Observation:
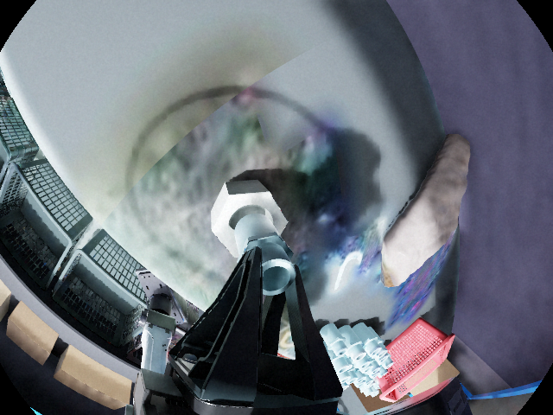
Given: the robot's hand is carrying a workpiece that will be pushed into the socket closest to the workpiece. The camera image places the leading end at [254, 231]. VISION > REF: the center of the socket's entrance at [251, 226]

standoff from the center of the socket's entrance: 1.1 mm

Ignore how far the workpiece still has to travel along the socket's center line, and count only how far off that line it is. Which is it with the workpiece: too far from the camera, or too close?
Too far from the camera, 4.7 mm.

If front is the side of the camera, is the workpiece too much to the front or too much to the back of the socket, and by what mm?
Too much to the back, 4.7 mm.
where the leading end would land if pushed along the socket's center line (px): [253, 231]
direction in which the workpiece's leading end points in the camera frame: [-0.27, -0.33, 0.90]
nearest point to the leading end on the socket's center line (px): [251, 227]
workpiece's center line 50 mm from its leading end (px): [269, 268]
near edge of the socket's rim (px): [242, 206]
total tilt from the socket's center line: 1°
